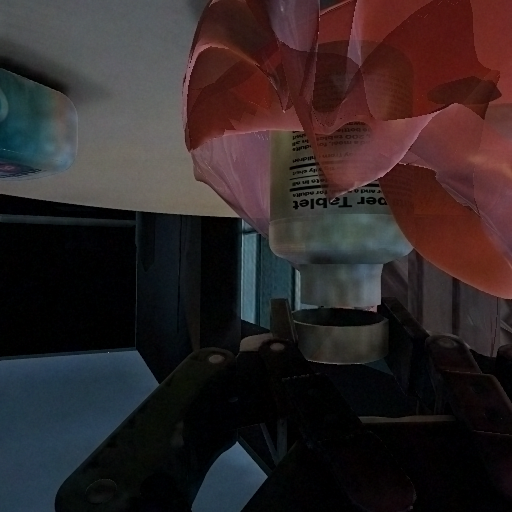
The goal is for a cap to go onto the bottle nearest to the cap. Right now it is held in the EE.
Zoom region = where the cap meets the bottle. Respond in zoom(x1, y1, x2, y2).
zoom(230, 260, 420, 450)
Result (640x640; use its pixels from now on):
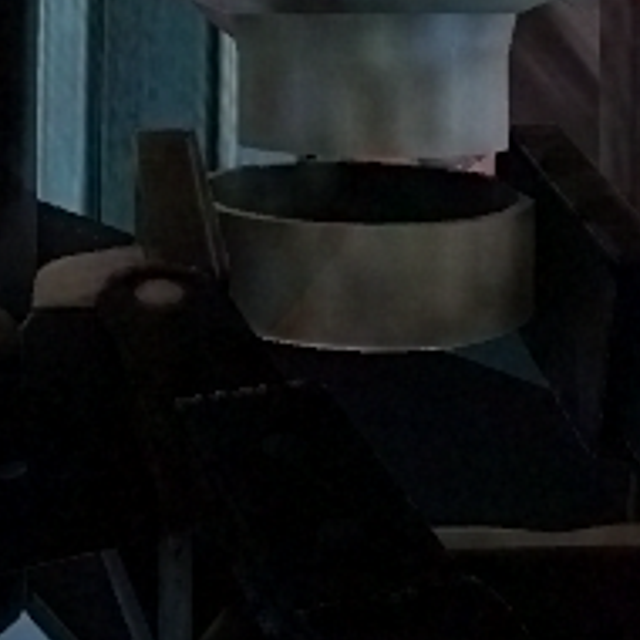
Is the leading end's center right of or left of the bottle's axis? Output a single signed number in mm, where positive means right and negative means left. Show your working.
Leading end at x=356, y=189, bottle at x=370, y=144
Gap along the axis ≈ 5.0 mm
Pushed straight on, it lands at x=355, y=145
Its miss has a component of 15.1 px left
Scale that way ≈ 8.8 px/mm
Offset = 15.1 / 8.8 = 1.7 mm
So: -1.7
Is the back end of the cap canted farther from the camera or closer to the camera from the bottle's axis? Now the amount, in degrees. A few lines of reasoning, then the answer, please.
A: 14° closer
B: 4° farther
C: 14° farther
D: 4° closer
Leading end at x=356, y=189
10 mm back along its center line: x=356, y=275
If it were straight, that would be at x=356, y=276
The difference has a component of 1.1 px farther from the camera
At about 1.63 px/mm, that's 1.1 / 1.63 = 0.7 mm
Its back end leans asin(0.7 / 10) = 4° that way, so its leading end points closer to the camera
So: B
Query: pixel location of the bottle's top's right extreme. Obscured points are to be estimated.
x=509, y=146
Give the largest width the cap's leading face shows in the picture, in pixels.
350 px
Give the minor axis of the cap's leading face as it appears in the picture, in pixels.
67 px
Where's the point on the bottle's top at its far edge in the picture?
x=370, y=132
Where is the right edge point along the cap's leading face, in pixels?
x=533, y=194
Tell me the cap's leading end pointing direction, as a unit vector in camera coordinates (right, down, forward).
[-0.01, -1.00, -0.05]
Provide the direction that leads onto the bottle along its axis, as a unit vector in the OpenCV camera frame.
[0.00, -1.00, 0.02]
